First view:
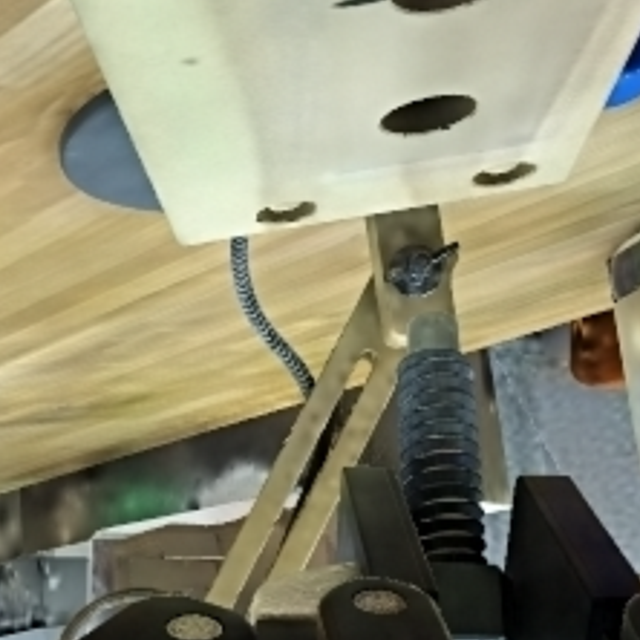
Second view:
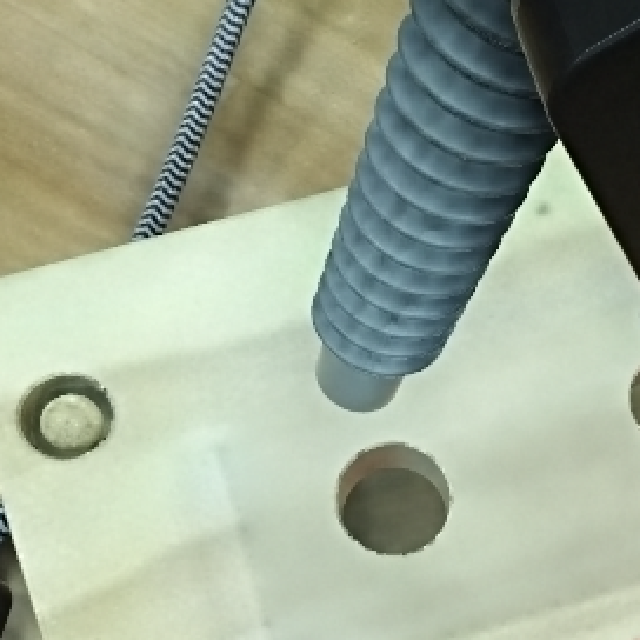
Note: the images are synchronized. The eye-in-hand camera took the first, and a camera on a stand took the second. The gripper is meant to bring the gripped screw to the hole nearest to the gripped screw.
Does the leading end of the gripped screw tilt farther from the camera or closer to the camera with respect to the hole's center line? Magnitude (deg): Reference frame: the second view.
12° closer

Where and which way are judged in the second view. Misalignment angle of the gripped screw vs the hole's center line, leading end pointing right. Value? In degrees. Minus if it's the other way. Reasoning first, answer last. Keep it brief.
Leading end at [354, 380]
30 mm back along its center line: [473, 104]
If it were straight, that would be at [327, 174]
The difference has a component of 154.9 px right
At about 17.07 px/mm, that's 154.9 / 17.07 = 9.1 mm
Its back end leans asin(9.1 / 30) = 18° that way, so its leading end points left
So: -18

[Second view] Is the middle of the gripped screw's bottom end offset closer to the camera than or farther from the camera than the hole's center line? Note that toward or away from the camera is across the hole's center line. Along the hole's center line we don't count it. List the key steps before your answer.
The second view: leading end at [354, 380], hole at [394, 498]
The first view: leading end at [432, 323], hole at [428, 116]
Let g be the gap along the axis, d the offset away from the second view's camera, and s the offset to the right in the second view
s ≈ -3.0 mm
In the second view it looks 10.7 mm out along the axis: 0.25 g + 0.97 d + 0.05 s = 10.7
In the first view it looks 28.7 mm out along the axis: 0.94 g - 0.13 d - 0.33 s = 28.7
Solving: g = 30.0 mm, d = 3.5 mm
So: farther
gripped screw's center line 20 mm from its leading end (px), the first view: [438, 444]
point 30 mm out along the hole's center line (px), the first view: [461, 315]
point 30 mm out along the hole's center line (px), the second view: [391, 414]
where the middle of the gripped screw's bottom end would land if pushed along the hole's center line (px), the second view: [367, 474]
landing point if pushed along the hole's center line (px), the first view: [400, 126]

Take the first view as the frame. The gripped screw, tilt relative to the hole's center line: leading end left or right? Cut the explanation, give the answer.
right

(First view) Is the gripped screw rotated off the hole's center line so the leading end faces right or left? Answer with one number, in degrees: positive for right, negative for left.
5
